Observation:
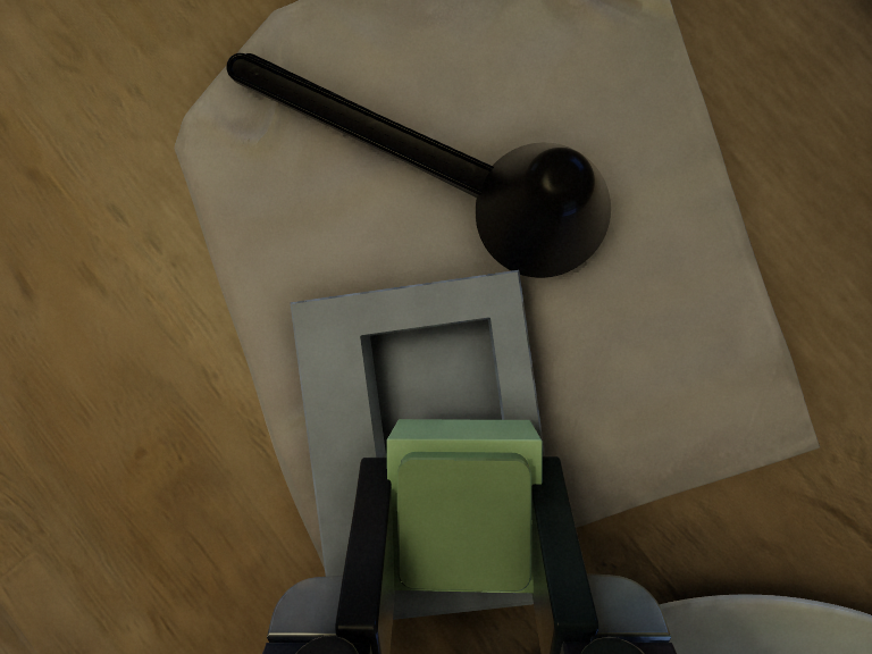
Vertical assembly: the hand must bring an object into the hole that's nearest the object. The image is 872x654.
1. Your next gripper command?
Swing the object's tail end 3 degrees toward the top of the picture, pivoting on its leading end. Twist it 8 degrees anticlockwise, as seen from its tail end. Shift the object 0.008 m to the left and 0.022 m toward the top of the picture. Then push it straight in.

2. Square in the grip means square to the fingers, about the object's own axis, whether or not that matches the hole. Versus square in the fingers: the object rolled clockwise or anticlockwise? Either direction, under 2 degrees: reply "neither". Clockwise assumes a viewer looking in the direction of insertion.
neither

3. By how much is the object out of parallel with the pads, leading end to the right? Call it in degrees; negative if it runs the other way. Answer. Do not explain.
1
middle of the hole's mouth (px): (433, 392)
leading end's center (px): (464, 484)
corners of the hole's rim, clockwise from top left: (359, 335), (490, 317), (508, 450), (377, 466)
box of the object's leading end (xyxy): [398, 418, 530, 551]
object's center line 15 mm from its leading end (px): (464, 508)
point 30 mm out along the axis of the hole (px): (424, 408)
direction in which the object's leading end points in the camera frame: [0.05, -0.03, 1.00]
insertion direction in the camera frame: [0.05, 0.02, 1.00]
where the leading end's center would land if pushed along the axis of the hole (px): (464, 480)
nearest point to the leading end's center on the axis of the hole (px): (432, 393)
